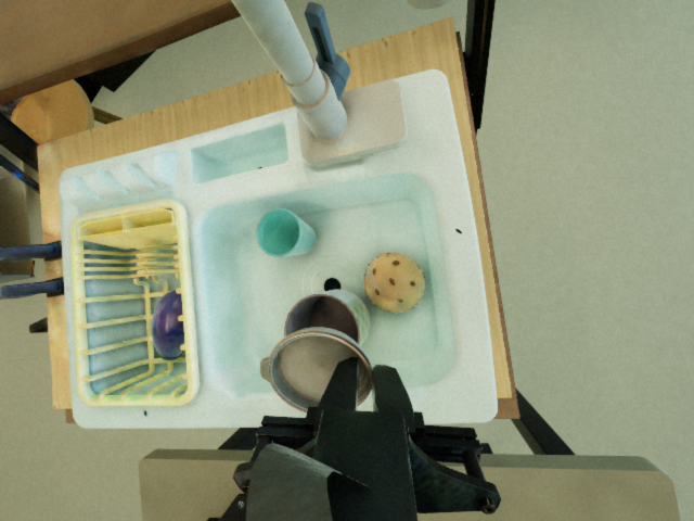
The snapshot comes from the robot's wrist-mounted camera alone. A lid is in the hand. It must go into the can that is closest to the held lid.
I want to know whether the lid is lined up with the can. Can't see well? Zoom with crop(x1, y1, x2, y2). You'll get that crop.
crop(260, 250, 440, 430)
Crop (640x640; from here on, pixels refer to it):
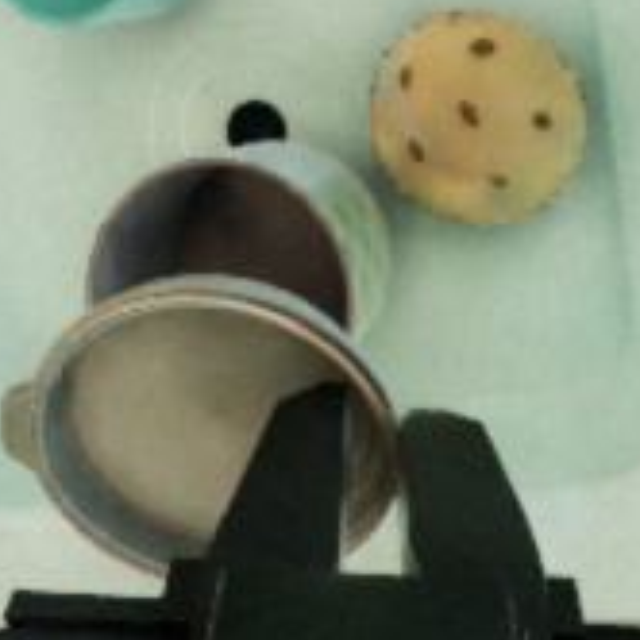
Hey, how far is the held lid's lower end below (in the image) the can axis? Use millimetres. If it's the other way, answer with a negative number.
10.2
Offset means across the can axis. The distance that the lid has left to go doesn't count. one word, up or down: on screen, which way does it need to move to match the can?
up
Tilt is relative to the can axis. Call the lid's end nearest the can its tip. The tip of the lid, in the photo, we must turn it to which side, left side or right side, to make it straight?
right
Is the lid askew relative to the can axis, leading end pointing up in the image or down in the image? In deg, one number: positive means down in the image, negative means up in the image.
-23
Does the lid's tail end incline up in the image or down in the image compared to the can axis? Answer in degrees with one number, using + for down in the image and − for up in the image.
23
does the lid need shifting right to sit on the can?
no
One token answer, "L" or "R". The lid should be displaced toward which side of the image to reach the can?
L
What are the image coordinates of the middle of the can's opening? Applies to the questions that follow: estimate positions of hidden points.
x=215, y=298
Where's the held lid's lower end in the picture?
x=219, y=412
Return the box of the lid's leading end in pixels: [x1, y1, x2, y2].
[59, 273, 383, 536]
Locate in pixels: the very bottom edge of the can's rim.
x=215, y=434
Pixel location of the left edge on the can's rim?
x=91, y=291
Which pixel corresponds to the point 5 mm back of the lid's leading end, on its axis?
x=214, y=432
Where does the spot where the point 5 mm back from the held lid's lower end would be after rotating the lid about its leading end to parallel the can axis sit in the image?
x=210, y=421
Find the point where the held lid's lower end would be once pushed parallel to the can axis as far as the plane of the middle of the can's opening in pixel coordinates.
x=277, y=348
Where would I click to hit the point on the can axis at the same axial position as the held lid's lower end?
x=145, y=349
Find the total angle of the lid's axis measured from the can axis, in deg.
24
